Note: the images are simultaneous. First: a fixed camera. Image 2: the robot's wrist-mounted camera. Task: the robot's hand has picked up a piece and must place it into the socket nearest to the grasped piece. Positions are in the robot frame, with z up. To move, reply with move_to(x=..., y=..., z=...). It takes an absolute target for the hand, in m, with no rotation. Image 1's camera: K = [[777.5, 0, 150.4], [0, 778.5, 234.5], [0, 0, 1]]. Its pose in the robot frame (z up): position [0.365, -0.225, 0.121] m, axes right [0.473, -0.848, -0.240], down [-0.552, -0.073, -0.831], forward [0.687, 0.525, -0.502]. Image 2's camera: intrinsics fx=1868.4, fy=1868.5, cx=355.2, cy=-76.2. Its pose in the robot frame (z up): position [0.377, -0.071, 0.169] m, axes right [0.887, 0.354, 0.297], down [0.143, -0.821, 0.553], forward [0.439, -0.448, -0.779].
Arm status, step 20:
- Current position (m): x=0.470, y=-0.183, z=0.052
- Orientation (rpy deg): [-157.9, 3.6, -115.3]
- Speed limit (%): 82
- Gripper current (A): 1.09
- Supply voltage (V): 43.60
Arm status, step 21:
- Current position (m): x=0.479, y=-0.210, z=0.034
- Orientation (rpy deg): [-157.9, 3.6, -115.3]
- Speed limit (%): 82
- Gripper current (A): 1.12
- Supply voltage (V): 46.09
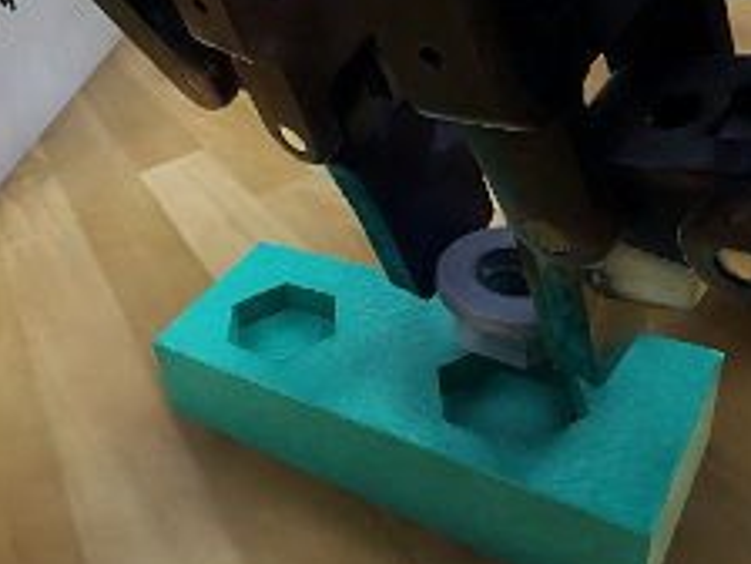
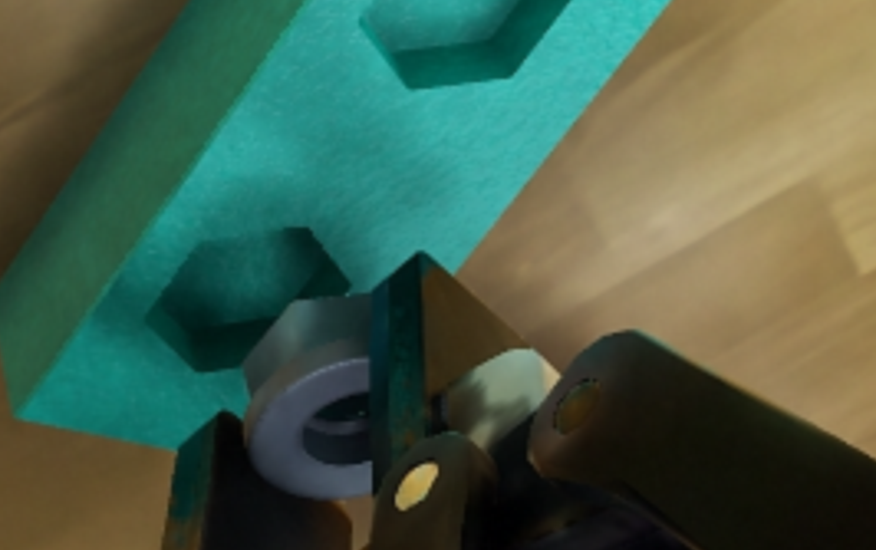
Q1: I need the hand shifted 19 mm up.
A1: move_to(x=0.479, y=-0.210, z=0.053)
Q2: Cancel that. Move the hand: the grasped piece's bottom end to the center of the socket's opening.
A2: move_to(x=0.471, y=-0.211, z=0.026)
